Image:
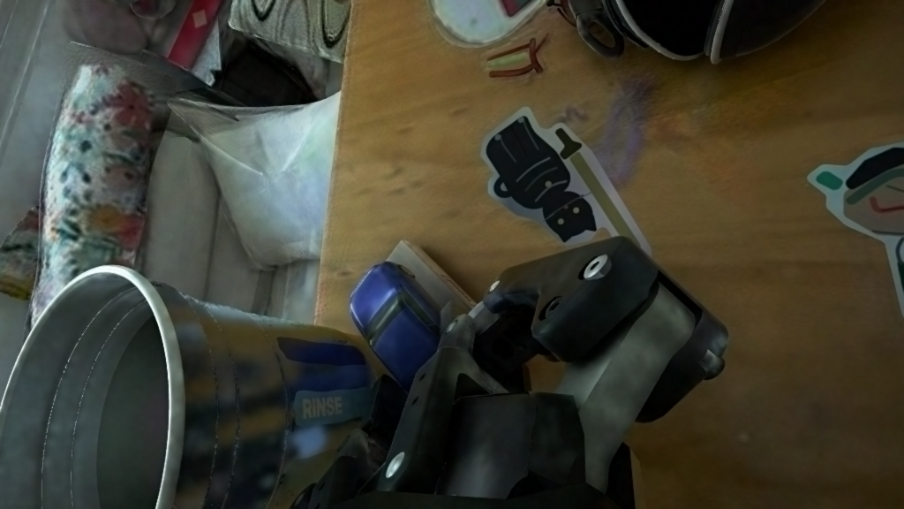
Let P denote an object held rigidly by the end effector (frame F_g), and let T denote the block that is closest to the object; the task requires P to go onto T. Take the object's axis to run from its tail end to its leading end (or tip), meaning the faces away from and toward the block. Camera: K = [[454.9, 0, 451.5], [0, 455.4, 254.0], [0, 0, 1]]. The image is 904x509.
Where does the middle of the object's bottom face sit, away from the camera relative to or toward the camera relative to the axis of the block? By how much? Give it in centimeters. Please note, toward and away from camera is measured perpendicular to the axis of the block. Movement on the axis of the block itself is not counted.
Away, 0.1 cm
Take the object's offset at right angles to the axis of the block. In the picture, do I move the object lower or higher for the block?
Move it higher in the picture.
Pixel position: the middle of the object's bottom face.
(419, 331)
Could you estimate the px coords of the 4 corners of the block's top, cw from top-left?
(401, 237), (512, 348), (473, 394), (371, 277)
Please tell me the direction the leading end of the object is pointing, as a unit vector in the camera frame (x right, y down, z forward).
[0.48, 0.19, 0.86]
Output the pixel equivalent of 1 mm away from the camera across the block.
1.9
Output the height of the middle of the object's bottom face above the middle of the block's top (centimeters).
0.7 cm
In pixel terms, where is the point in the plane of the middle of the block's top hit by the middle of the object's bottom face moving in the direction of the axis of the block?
(428, 332)
